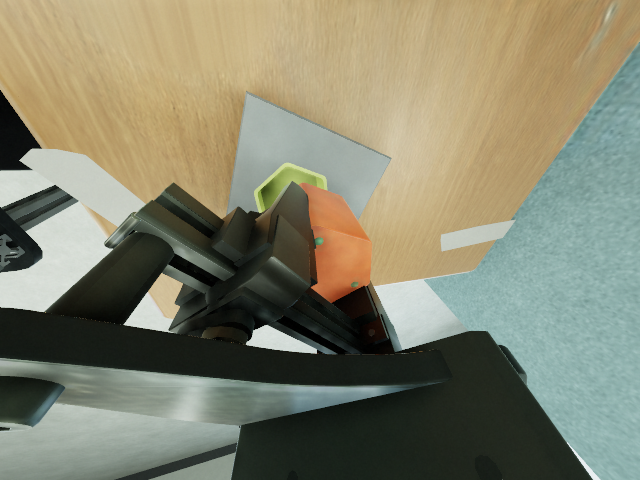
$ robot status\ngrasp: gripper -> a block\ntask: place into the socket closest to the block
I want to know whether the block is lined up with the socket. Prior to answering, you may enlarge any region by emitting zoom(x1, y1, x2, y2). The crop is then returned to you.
zoom(210, 120, 370, 280)
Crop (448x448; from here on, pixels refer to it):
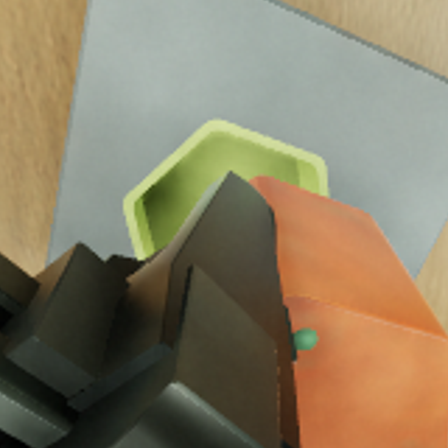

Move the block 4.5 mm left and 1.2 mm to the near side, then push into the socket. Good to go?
Not yet. Tilt the block's rear end 4.1° right, pivoting on its leading end. Then make that move, and guide it straight in.
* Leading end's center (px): (273, 286)
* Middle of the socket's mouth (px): (233, 233)
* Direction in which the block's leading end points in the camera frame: [-0.16, -0.57, 0.80]
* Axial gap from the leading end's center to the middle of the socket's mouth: 24.2 mm
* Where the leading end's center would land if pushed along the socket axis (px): (254, 232)
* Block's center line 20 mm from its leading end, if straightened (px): (296, 349)
